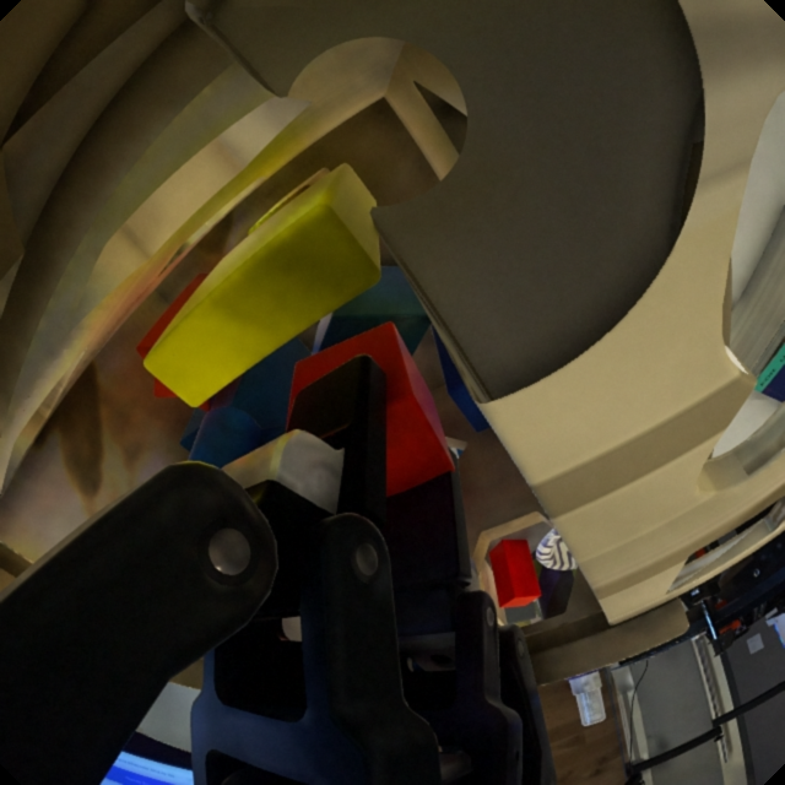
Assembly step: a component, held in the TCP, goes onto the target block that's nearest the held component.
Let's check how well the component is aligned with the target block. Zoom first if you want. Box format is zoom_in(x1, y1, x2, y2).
zoom_in(290, 270, 500, 480)
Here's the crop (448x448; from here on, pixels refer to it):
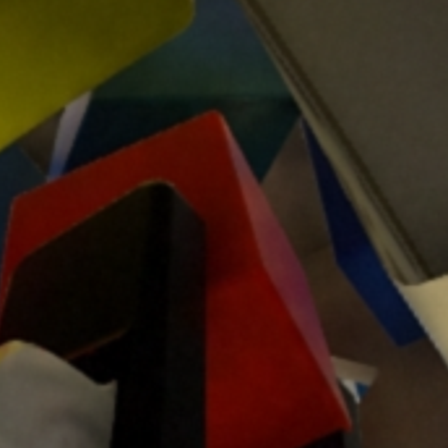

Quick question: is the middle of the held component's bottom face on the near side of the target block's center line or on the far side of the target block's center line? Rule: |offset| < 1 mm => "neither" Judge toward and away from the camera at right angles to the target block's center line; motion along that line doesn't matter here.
neither

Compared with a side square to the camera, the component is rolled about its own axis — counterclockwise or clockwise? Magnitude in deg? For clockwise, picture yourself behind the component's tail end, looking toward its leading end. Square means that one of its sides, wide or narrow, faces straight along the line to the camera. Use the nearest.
29 degrees counterclockwise
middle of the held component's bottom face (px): [161, 234]
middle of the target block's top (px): [162, 180]
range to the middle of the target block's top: 11.7 cm
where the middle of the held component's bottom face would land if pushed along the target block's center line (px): [162, 178]
